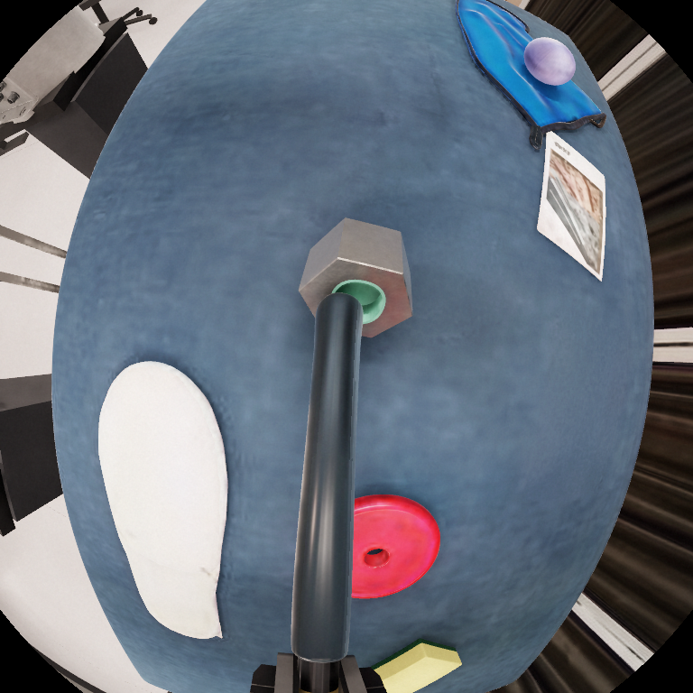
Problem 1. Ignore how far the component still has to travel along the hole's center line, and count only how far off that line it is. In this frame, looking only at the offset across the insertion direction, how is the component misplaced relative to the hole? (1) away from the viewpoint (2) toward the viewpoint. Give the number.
1
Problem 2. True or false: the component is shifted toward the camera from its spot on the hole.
False
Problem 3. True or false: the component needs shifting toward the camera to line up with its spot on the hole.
True
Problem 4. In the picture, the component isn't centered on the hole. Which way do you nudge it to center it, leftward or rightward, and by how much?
Rightward, 7.3 mm
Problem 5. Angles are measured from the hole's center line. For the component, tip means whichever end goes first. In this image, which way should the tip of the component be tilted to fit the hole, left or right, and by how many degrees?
Right, 3 degrees
